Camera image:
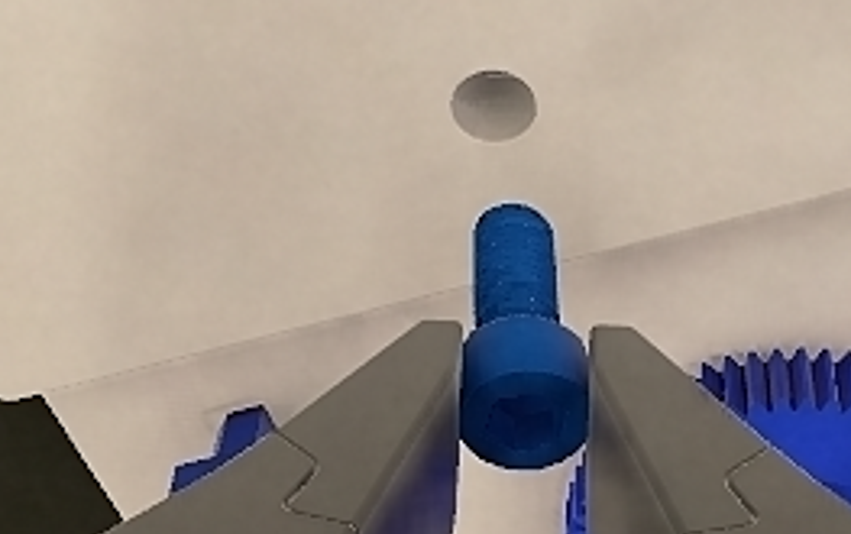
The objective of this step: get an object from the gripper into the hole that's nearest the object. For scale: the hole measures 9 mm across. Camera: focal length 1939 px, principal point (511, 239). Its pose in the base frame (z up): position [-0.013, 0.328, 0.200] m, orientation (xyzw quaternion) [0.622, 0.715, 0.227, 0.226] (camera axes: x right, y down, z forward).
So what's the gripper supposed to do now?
Swing the object's rear end 4° left, pivoting on its leading end. Move the object 3.2 mm left and 1.2 mm to the near side. Then guide it straight in.

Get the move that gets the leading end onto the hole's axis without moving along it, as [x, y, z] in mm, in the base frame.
[-1.0, -3.2, 0.0]

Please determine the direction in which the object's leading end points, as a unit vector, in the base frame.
[0.01, -0.08, -1.00]

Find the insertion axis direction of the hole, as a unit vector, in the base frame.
[0.00, 0.00, -1.00]
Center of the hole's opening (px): (493, 107)
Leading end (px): (513, 234)
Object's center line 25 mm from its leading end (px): (522, 399)
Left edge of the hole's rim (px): (451, 104)
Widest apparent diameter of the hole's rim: 83 px
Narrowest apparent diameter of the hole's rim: 69 px
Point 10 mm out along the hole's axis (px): (488, 159)
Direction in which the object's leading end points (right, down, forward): [-0.03, -0.61, 0.79]
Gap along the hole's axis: 21.2 mm
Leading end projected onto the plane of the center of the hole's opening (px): (521, 118)
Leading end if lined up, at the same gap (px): (483, 222)
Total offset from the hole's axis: 3.4 mm
